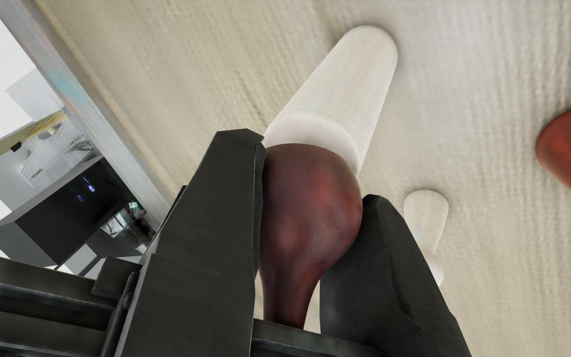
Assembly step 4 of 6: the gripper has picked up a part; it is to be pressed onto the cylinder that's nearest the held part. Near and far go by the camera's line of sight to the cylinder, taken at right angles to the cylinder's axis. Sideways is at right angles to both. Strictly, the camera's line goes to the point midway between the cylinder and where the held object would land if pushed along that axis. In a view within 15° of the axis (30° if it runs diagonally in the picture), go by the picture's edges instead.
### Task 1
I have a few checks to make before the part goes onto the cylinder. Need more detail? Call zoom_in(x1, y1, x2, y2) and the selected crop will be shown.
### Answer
zoom_in(120, 37, 440, 357)
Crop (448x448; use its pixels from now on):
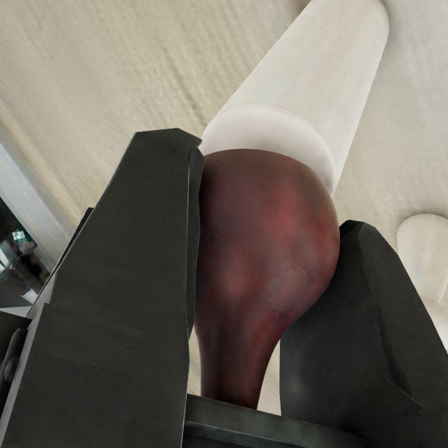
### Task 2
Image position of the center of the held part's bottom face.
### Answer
[252, 194]
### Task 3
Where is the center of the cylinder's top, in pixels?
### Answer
[262, 174]
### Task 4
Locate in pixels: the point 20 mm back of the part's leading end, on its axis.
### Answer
[241, 293]
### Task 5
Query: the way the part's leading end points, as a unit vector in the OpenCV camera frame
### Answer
[0.12, -0.84, 0.53]
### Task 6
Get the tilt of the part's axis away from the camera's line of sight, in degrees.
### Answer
57
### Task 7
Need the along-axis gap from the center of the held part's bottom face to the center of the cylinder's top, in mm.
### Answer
7.3
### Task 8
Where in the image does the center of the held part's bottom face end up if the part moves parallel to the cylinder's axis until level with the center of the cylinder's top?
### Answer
[264, 173]
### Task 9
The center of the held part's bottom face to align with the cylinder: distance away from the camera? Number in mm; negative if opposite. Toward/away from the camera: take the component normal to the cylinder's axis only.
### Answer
0.3
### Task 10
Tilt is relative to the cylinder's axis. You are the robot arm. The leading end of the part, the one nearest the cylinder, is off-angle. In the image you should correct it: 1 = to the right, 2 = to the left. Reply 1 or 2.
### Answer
1
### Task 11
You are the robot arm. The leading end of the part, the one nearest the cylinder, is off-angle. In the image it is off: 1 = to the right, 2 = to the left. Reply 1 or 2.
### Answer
2
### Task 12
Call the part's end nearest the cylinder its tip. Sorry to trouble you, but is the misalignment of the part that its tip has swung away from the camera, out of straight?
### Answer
No
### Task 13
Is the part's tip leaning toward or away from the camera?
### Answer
It's leaning toward the camera.
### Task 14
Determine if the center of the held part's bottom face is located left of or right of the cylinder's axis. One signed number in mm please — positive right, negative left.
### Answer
0.3
